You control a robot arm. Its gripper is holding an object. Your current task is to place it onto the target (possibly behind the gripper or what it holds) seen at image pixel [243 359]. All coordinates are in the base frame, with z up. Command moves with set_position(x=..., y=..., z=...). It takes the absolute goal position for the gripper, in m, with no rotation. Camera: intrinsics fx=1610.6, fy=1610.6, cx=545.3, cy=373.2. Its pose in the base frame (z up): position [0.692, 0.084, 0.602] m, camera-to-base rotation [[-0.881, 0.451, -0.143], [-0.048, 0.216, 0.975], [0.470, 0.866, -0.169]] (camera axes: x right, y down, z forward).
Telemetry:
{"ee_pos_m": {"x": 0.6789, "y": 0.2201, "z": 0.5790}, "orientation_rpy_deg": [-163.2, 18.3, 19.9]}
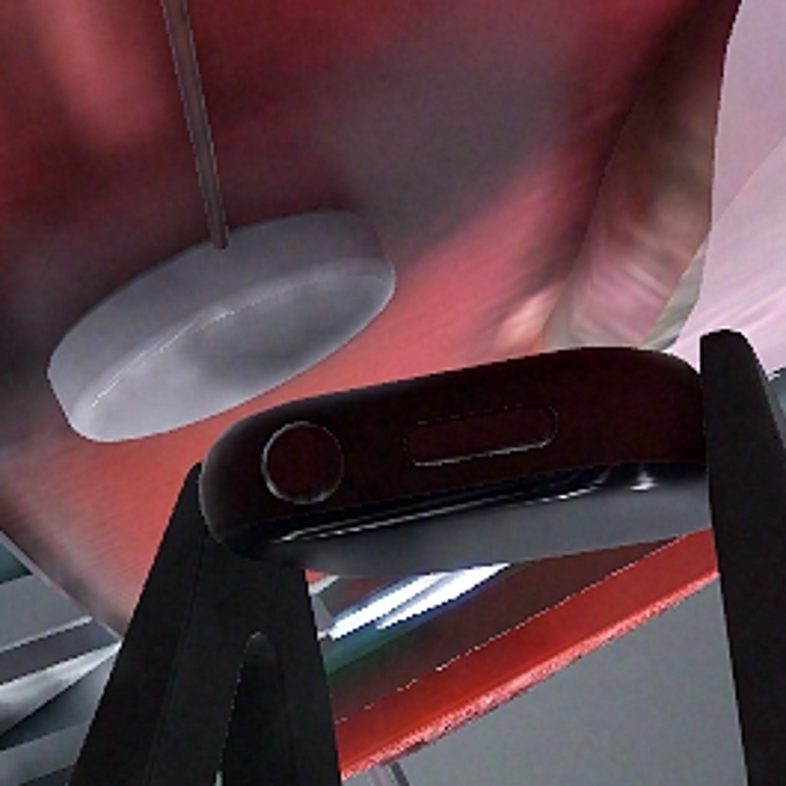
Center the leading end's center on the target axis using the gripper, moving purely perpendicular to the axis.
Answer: set_position(x=0.6957, y=0.2153, z=0.5790)
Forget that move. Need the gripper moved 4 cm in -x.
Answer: set_position(x=0.6389, y=0.2201, z=0.5790)
